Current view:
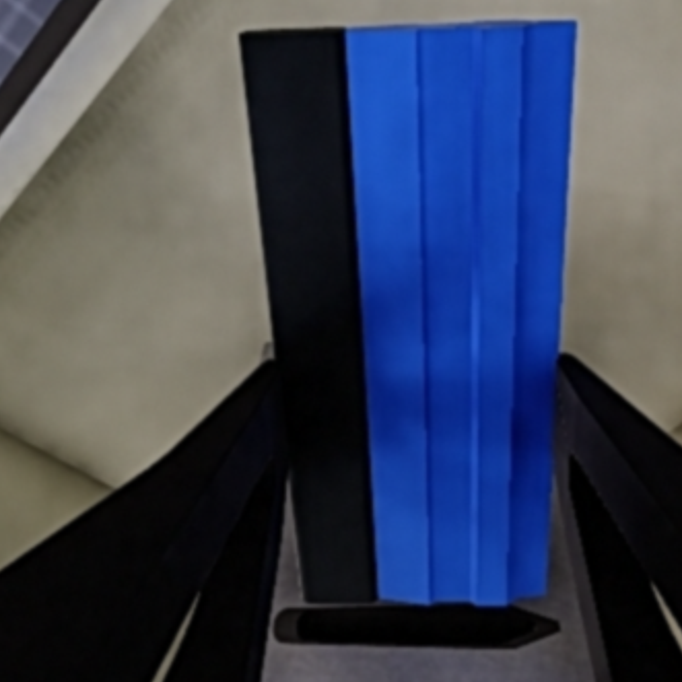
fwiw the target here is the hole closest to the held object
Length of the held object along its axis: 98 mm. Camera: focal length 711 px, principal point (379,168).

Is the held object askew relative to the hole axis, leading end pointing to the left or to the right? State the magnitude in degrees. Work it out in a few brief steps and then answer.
Leading end at (422,592)
50 mm back along its center line: (415,349)
If it were straight, that would be at (417,376)
The difference has a component of 1.9 px to the left
At about 6.86 px/mm, that's 1.9 / 6.86 = 0.3 mm
Its tail end leans asin(0.3 / 50) = 0° that way
Final answer: 0 deg

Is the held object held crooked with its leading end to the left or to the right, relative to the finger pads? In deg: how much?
0 deg

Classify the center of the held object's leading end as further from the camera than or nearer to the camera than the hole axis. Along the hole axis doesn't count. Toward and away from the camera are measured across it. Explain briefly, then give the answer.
Leading end at (422,592), hole at (415,625)
Gap along the axis ≈ 11.2 mm
Pushed straight in, it lands at (422,629)
Its miss has a component of 3.8 px nearer to the camera
Scale that way ≈ 5.68 px/mm
Offset = 3.8 / 5.68 = 0.7 mm
Final answer: nearer

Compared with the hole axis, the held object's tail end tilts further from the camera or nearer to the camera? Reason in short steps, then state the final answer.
Leading end at (422,592)
50 mm back along its center line: (415,349)
If it were straight, that would be at (417,376)
The difference has a component of 29.2 px further from the camera
At about 4.83 px/mm, that's 29.2 / 4.83 = 6.0 mm
Its tail end leans asin(6.0 / 50) = 7° that way, so its leading end points nearer to the camera
Final answer: further

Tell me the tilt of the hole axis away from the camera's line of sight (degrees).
30 deg

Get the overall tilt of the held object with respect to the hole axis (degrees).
7 deg
